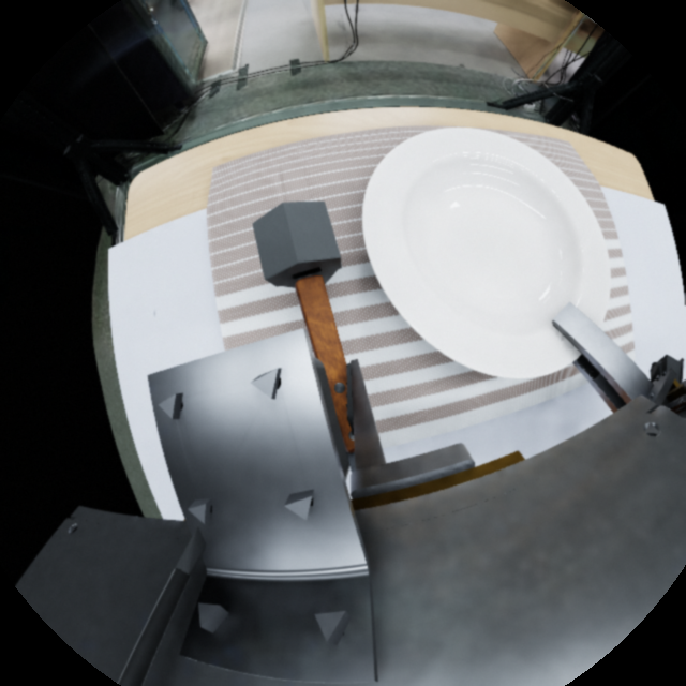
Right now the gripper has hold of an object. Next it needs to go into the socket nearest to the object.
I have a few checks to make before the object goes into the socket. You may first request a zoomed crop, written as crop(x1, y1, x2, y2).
crop(230, 240, 380, 390)
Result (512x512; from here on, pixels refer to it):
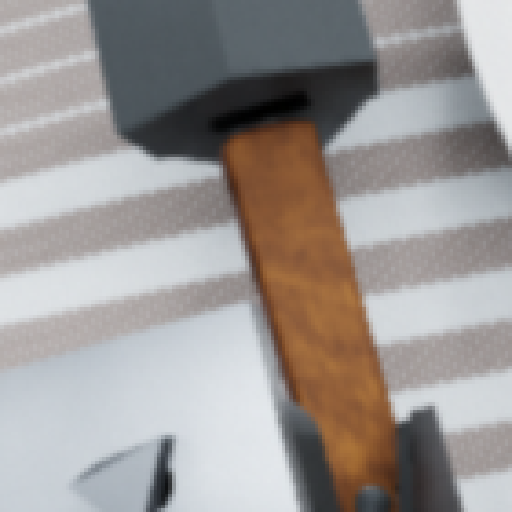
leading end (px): (262, 132)
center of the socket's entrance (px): (257, 113)
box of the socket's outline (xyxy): [206, 93, 310, 133]
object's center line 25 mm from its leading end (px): (304, 281)
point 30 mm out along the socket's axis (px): (306, 296)
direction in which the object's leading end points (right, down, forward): [-0.28, -0.96, -0.01]
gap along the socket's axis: 2.7 mm
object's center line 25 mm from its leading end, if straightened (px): (303, 282)
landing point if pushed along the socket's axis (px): (258, 116)

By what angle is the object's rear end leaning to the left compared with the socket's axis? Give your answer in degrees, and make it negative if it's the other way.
-1

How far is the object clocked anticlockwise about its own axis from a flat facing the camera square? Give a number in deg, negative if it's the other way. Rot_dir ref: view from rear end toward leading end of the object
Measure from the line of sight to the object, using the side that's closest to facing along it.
-3

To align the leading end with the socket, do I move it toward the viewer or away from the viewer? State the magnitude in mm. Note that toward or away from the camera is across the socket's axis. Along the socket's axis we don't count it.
Unclear from this view: somewhere between 6.0 mm toward and 4.0 mm away. A closer look or another angle would help.
